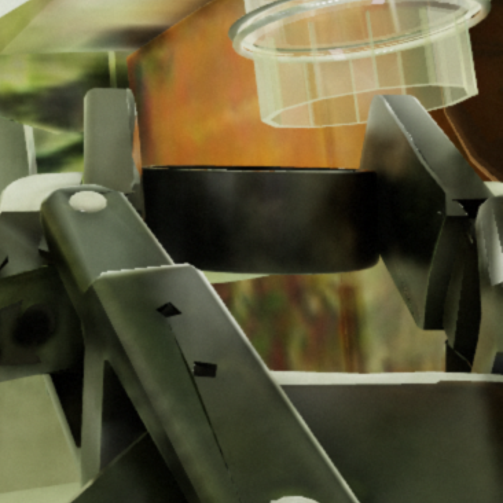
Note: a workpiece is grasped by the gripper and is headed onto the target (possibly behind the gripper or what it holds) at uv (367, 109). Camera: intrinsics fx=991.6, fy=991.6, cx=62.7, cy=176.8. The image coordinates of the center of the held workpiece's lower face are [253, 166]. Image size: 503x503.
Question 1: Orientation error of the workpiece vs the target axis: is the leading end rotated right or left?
Right
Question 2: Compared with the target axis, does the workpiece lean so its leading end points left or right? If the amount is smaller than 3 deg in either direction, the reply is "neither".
Right
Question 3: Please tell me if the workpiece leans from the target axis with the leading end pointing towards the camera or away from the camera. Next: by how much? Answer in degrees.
8.2 deg towards
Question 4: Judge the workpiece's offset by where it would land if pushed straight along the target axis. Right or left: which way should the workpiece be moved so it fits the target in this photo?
right
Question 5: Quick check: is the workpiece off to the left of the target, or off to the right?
It's off to the left.
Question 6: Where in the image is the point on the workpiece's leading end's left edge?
[136, 165]
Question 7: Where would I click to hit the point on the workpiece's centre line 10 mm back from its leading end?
[252, 227]
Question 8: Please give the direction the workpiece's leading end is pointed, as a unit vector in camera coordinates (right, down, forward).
[0.00, -1.00, -0.04]
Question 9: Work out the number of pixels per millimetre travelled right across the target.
6.5
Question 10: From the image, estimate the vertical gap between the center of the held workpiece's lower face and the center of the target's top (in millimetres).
7.3
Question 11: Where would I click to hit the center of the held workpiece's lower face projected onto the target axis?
[372, 153]
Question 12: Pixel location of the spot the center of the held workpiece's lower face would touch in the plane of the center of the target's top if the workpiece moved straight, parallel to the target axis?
[248, 122]
